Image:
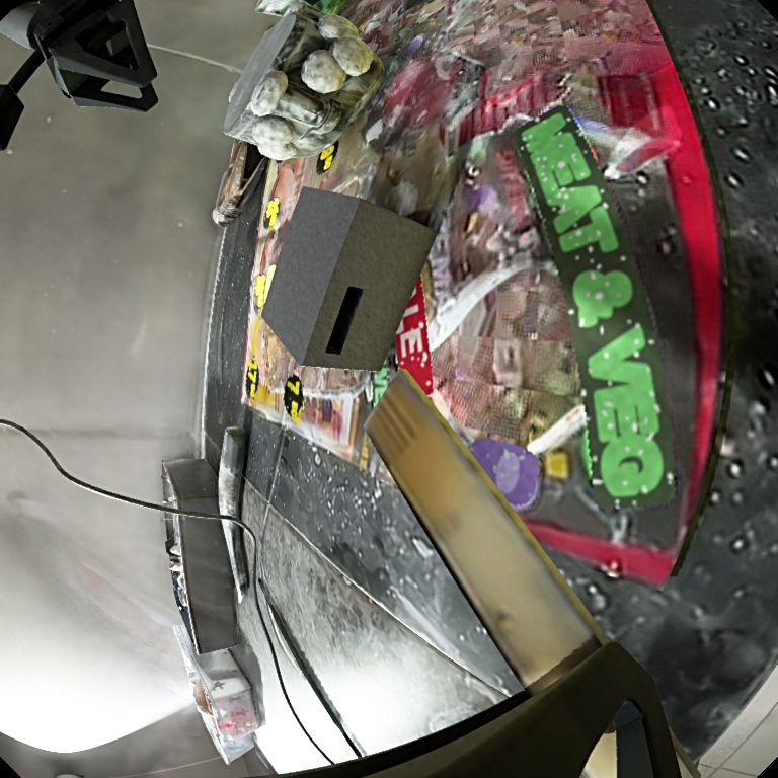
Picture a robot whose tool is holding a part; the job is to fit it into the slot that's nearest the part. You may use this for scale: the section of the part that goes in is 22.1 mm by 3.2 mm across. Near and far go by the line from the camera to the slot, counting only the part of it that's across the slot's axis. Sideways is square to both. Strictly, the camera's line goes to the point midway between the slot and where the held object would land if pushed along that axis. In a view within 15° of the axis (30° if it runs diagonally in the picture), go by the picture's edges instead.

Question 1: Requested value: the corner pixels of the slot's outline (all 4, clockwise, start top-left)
(348, 285), (364, 289), (340, 354), (324, 352)

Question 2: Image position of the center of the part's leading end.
(382, 397)

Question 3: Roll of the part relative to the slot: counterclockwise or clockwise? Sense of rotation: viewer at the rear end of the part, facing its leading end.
clockwise

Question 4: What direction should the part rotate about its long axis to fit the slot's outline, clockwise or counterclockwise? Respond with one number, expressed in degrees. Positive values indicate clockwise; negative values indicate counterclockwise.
-5

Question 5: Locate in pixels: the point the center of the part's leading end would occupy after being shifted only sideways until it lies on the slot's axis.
(400, 368)

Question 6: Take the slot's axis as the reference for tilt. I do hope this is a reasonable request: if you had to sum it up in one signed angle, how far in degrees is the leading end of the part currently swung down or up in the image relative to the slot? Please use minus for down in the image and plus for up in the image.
+9°

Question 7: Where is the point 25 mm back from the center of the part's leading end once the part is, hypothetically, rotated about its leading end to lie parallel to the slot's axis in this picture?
(437, 451)

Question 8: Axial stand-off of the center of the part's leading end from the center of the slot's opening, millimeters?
33.9 mm

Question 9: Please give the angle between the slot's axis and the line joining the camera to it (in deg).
38

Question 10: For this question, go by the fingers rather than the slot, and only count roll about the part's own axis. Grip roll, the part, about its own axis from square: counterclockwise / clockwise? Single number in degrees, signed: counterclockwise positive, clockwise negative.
-1

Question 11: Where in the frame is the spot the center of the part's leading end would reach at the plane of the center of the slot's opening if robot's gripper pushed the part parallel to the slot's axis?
(330, 346)

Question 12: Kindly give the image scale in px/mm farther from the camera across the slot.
2.3

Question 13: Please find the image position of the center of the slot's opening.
(344, 321)

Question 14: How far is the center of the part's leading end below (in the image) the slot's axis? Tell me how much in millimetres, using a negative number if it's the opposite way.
9.7
